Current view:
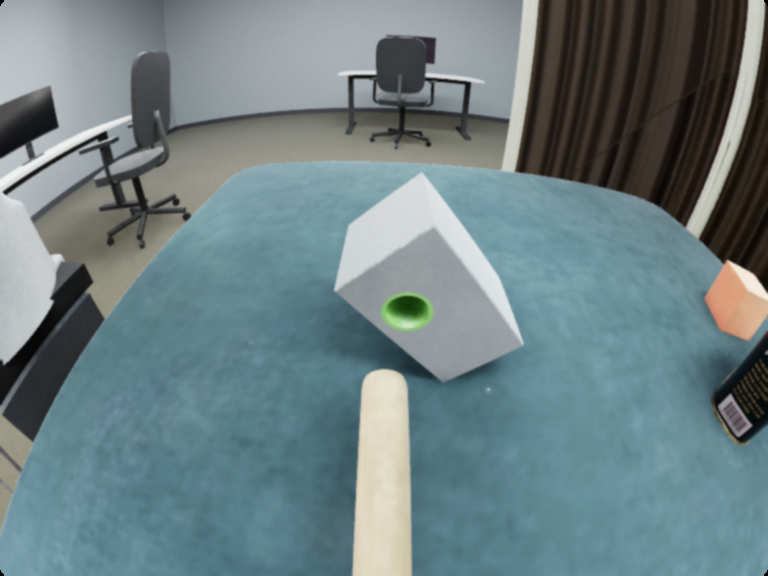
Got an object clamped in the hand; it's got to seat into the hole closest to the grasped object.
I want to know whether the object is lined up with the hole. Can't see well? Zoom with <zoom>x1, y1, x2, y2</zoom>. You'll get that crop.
<zoom>230, 230, 570, 570</zoom>
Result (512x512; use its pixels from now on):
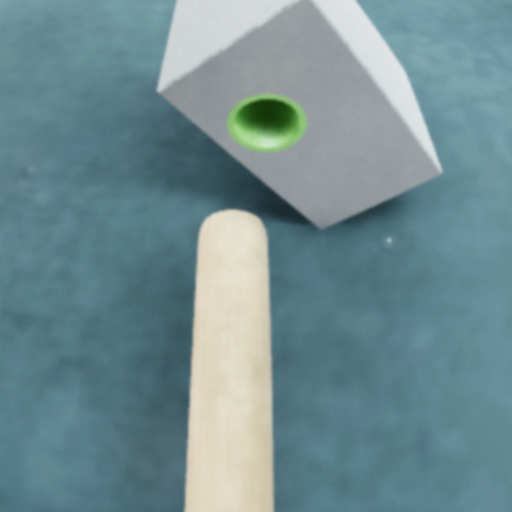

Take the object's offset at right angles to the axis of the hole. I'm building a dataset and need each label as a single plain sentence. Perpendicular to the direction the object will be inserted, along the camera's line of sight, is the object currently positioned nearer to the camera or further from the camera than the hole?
It is positioned further from the camera.

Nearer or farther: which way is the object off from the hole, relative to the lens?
Farther

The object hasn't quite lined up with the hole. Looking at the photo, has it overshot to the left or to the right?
It has overshot to the left.

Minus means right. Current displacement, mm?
8.7 mm

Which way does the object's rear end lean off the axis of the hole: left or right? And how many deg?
right, 0.1 deg
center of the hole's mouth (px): (267, 124)
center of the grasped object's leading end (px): (233, 222)
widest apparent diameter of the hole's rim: 67 px
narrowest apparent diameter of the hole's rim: 49 px
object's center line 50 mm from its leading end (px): (228, 439)
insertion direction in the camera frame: [0.02, -0.64, 0.77]
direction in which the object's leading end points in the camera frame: [0.02, -0.62, 0.78]
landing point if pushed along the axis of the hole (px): (235, 128)
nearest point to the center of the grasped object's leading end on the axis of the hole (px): (271, 219)
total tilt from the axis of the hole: 1.1 deg
